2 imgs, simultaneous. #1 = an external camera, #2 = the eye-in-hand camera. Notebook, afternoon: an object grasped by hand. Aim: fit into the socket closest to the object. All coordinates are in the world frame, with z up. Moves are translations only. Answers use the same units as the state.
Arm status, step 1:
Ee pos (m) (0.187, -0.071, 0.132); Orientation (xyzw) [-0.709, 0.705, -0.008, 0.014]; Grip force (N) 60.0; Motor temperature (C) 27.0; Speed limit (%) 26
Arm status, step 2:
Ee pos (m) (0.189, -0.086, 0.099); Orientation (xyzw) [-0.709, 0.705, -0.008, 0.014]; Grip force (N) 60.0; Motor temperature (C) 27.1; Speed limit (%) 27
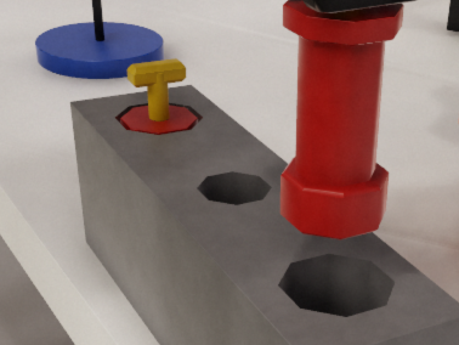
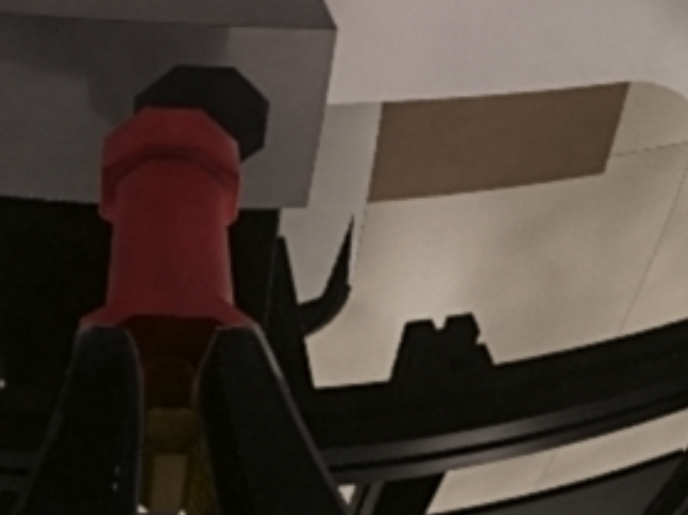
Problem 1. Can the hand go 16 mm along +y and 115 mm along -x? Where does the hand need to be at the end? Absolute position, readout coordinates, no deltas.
(0.074, -0.070, 0.099)
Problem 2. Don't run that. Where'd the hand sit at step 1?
(0.187, -0.071, 0.132)
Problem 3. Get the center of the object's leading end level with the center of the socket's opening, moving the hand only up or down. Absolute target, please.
(0.189, -0.086, 0.087)
